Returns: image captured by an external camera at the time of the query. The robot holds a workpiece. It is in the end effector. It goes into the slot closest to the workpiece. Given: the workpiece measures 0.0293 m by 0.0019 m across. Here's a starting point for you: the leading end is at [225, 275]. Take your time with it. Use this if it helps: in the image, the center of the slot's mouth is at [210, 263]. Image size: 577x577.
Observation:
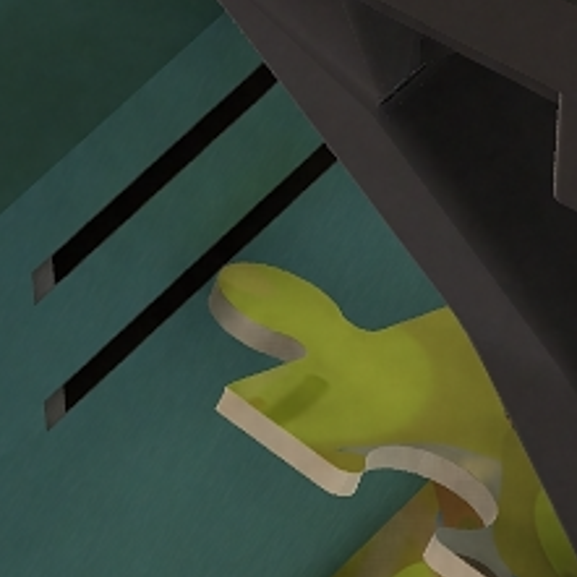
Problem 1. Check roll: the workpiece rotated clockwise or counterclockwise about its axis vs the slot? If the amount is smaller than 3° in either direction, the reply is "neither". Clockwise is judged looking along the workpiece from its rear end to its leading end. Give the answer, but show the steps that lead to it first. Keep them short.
Across its leading end, its midline runs from [220, 287] to [230, 264]
Matched to the slot, that would run from [225, 283] to [225, 267]
So it's rolled about 34° clockwise
=> Clockwise
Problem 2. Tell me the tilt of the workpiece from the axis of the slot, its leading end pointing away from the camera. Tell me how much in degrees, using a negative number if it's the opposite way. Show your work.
If it were straight, the workpiece would be seen about 66° from end-on
It's seen about 67° from end-on
Its rear end leans 67 - 66 = 1° away from the camera, so its leading end points toward the camera
=> -1
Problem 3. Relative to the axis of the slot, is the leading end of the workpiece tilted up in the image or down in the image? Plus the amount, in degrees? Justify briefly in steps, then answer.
Leading end at [225, 275]
20 mm back along its center line: [440, 430]
If it were straight, that would be at [441, 427]
The difference has a component of 3.2 px down in the image
At about 14.41 px/mm, that's 3.2 / 14.41 = 0.2 mm
Its rear end leans asin(0.2 / 20) = 1° that way, so its leading end points up in the image
=> Up, 1°
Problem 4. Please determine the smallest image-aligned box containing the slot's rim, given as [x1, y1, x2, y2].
[63, 117, 351, 413]
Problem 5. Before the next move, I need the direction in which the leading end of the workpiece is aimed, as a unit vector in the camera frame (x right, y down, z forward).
[-0.76, -0.55, 0.36]
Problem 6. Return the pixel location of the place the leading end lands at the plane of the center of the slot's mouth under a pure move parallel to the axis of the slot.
[212, 266]
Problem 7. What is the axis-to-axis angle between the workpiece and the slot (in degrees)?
1°
